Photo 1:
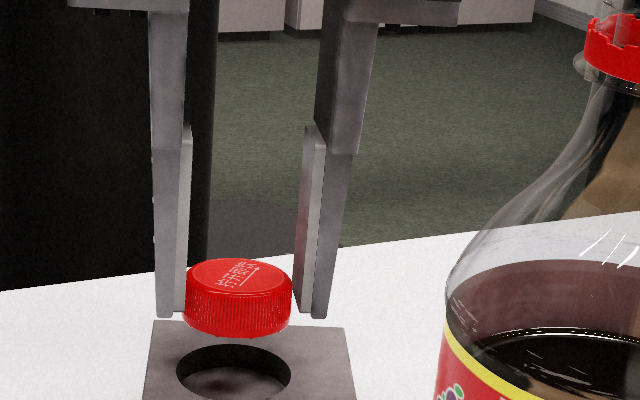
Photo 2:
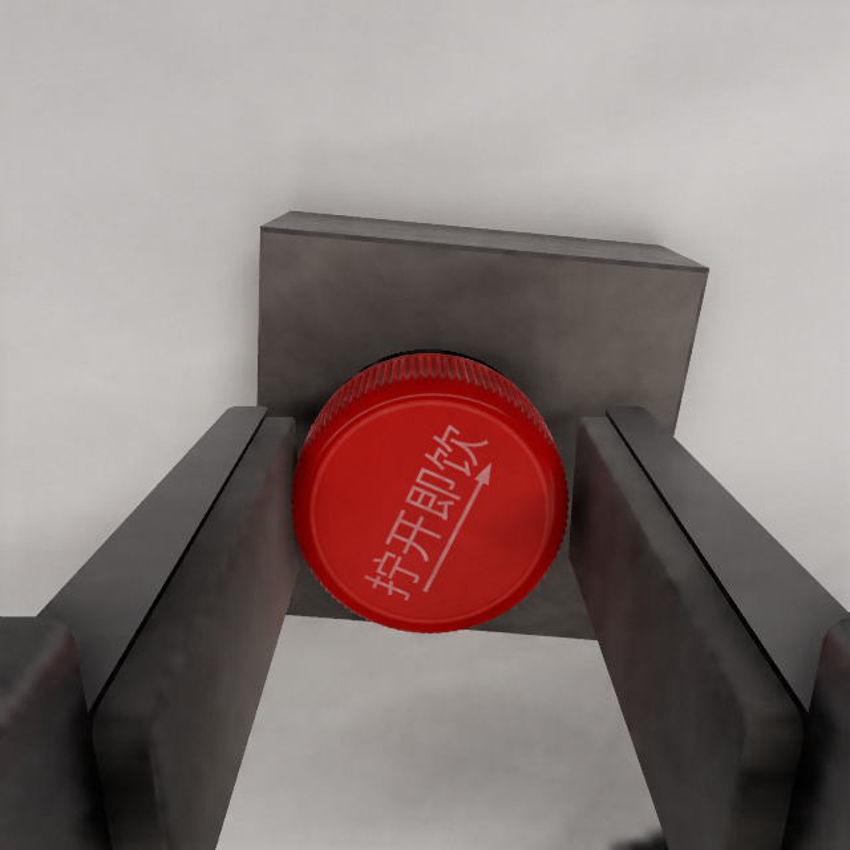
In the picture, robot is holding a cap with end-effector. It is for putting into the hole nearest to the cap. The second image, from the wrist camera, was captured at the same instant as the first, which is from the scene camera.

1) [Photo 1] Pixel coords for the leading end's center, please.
x=235, y=317
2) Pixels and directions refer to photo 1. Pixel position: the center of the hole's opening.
x=233, y=371
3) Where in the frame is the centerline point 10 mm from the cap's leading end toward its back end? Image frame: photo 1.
x=238, y=283
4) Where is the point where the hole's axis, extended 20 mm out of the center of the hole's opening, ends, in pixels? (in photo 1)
x=237, y=306
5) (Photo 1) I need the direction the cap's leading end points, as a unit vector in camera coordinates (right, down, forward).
[-0.09, 0.95, 0.30]
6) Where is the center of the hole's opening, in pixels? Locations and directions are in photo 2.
x=428, y=460
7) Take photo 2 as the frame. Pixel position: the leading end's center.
x=428, y=475
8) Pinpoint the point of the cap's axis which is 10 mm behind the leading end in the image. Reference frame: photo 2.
x=429, y=507
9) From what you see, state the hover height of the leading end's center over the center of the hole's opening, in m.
0.015
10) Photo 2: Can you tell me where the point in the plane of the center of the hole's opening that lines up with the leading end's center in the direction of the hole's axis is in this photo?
x=429, y=432
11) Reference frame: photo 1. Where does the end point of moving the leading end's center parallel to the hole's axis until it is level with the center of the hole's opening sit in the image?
x=232, y=364
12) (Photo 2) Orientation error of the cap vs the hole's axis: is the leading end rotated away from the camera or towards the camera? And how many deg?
4° away
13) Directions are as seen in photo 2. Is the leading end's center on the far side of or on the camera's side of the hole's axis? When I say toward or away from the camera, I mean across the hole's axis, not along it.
camera's side
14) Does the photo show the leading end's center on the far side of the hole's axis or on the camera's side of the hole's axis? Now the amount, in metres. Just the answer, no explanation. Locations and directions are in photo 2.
0.004 m to the camera's side
